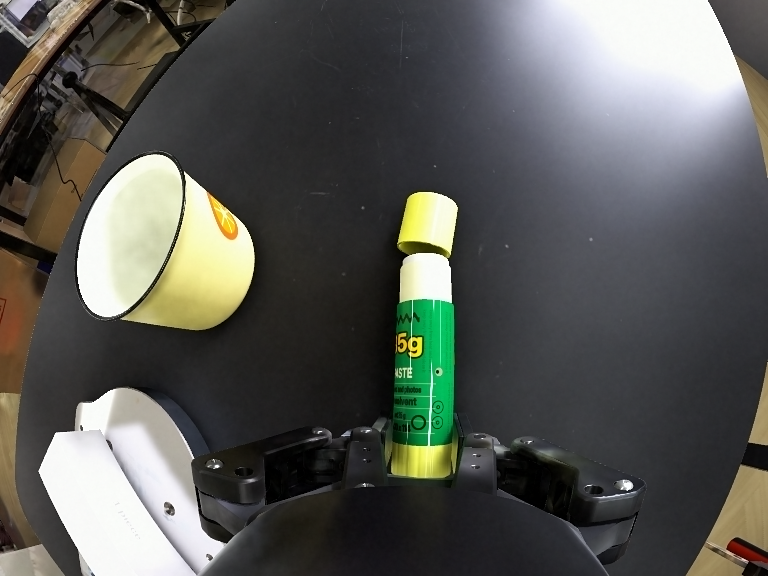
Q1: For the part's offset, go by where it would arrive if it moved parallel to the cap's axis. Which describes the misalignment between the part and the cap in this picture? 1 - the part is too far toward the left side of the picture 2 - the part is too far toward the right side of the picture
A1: 2

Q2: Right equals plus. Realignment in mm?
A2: -2.2 mm

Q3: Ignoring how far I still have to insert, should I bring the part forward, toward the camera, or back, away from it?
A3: I should bring it back.

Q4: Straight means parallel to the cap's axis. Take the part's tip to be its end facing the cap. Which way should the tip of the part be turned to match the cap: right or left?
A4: Right

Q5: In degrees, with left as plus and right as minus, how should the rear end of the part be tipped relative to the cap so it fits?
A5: +10°

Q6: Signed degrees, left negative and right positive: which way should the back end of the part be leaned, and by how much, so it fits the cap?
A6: -10°

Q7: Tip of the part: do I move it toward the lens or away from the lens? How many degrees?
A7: Toward the lens, 6°

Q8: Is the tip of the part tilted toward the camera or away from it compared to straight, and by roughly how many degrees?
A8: Away from the camera, 6°
